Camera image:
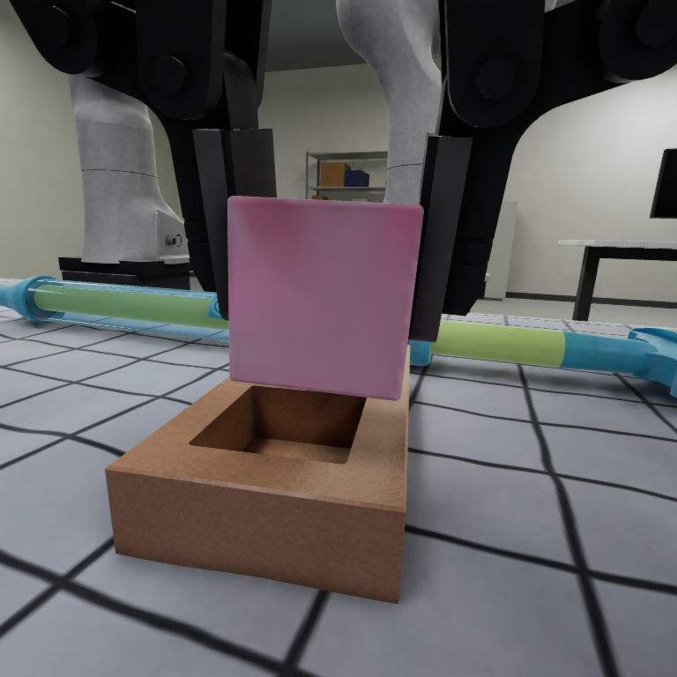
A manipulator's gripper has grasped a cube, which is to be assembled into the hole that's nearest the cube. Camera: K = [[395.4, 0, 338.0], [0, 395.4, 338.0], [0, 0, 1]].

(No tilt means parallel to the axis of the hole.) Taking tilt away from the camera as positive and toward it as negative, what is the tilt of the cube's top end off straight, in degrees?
-2°
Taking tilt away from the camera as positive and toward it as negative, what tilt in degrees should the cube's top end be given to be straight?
+2°
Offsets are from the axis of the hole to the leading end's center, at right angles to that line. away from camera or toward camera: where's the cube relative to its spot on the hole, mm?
toward camera, 7.1 mm
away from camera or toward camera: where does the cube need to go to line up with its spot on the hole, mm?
away from camera, 7.1 mm
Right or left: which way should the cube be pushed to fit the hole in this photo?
It should be pushed to the left.
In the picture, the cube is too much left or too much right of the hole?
Too much right
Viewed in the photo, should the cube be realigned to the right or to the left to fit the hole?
Left
